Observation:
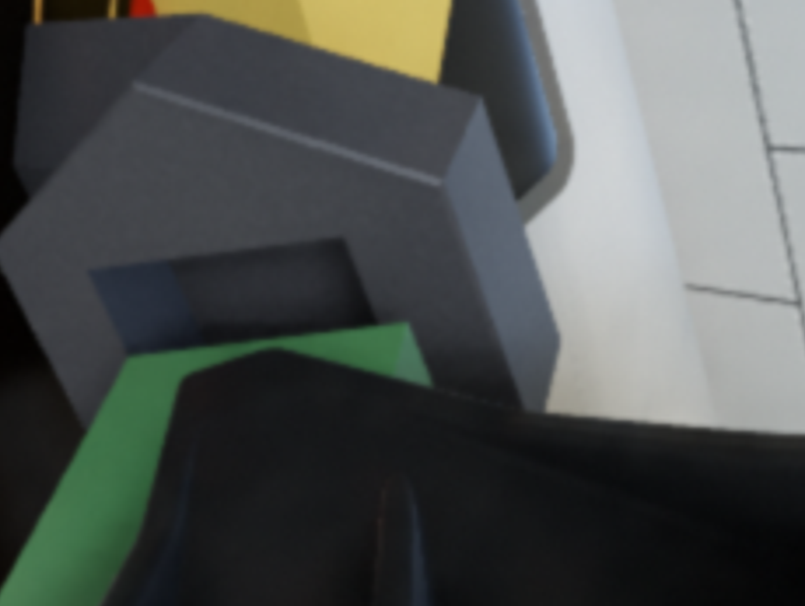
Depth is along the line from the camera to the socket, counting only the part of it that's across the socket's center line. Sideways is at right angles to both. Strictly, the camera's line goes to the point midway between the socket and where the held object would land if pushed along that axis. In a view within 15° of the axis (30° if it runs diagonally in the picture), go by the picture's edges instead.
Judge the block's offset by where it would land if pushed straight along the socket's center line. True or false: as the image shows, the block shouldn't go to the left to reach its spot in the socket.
False
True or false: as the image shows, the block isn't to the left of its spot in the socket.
True
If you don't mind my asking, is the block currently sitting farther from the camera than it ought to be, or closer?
closer
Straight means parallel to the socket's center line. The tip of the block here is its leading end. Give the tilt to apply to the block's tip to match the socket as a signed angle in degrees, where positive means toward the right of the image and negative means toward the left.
+5°
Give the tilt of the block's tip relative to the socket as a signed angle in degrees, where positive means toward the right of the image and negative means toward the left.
-5°
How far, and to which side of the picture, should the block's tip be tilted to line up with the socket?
5° to the right
